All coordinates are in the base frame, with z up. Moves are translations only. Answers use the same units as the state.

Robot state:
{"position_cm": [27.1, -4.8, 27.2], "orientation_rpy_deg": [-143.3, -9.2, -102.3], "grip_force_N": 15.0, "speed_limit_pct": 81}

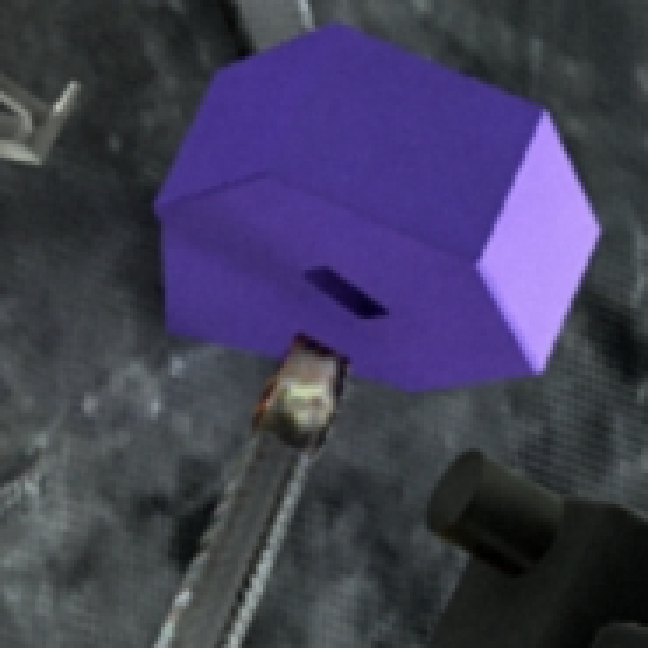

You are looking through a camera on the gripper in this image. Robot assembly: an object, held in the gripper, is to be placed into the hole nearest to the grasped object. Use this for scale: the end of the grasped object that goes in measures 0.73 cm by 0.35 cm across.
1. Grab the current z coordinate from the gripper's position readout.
27.2
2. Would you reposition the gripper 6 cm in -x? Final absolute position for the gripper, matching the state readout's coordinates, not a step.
[21.1, -4.8, 27.2]
